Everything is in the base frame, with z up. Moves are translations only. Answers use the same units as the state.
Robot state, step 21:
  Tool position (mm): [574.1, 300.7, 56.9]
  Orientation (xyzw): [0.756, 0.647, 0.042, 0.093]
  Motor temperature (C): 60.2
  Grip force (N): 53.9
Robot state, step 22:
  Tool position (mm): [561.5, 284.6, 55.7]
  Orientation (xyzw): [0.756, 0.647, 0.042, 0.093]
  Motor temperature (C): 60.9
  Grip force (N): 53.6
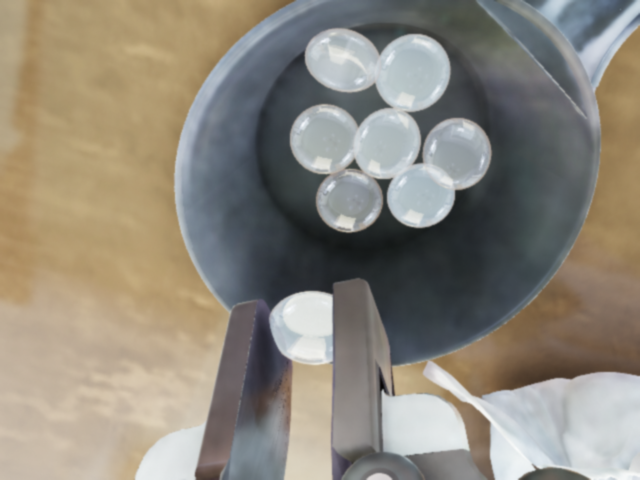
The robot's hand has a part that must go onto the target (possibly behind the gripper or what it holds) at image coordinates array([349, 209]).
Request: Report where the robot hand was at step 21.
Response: [574.1, 300.7, 56.9]
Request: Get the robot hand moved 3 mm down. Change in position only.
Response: [0.0, 0.0, -3.0]
